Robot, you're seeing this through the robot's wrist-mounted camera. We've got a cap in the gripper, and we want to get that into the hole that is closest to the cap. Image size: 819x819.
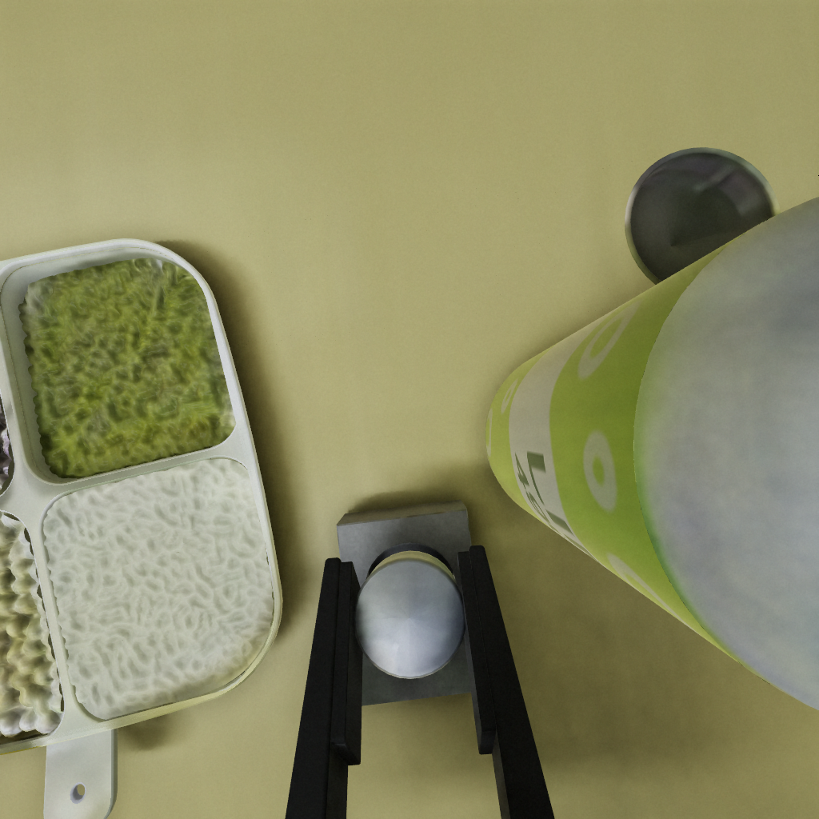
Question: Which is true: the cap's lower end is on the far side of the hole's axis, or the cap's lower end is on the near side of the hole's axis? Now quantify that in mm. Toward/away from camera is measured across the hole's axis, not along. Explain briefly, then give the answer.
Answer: Leading end at (411, 600), hole at (410, 589)
Gap along the axis ≈ 22.9 mm
Pushed straight in, it lands at (411, 577)
Its miss has a component of 11.9 px to the near side
Scale that way ≈ 2.94 px/mm
Offset = 11.9 / 2.94 = 4.0 mm
=> 4.0 mm to the near side
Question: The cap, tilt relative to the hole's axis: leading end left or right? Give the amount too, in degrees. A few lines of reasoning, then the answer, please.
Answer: Leading end at (411, 600)
20 mm back along its center line: (409, 616)
If it were straight, that would be at (411, 628)
The difference has a component of 2.1 px left
At about 3.9 px/mm, that's 2.1 / 3.9 = 0.5 mm
Its rear end leans asin(0.5 / 20) = 1° that way, so its leading end points right
=> 1° right
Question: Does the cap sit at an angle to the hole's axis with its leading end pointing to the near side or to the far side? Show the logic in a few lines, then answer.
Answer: If it were straight, the cap would be seen about 19° from end-on
It's seen about 11° from end-on
Its rear end leans 19 - 11 = 8° to the near side, so its leading end points to the far side
=> far side
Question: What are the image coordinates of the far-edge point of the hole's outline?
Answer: (410, 635)
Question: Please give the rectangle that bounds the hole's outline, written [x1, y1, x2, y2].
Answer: [364, 542, 456, 635]
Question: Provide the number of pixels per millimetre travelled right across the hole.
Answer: 2.9
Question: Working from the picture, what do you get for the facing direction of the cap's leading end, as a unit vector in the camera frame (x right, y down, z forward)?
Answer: [0.03, 0.19, 0.98]
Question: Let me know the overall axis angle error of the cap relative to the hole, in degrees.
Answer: 9
